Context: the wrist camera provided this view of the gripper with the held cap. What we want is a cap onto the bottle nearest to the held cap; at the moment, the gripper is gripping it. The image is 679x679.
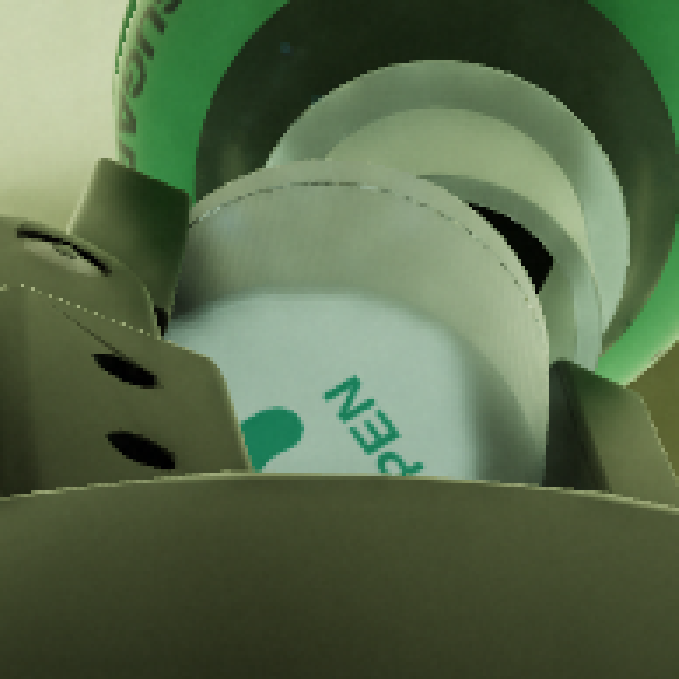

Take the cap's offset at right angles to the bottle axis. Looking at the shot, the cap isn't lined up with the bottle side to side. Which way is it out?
Left
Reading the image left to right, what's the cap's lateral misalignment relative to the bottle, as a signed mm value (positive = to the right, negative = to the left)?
-7.8 mm
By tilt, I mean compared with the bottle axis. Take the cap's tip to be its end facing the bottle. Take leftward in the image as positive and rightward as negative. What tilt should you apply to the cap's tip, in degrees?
2°
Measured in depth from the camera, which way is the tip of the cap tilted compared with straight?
Toward the camera
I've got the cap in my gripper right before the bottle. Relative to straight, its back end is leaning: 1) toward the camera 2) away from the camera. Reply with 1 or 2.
2
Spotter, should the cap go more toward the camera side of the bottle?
No
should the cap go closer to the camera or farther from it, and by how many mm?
farther from the camera, 2.8 mm
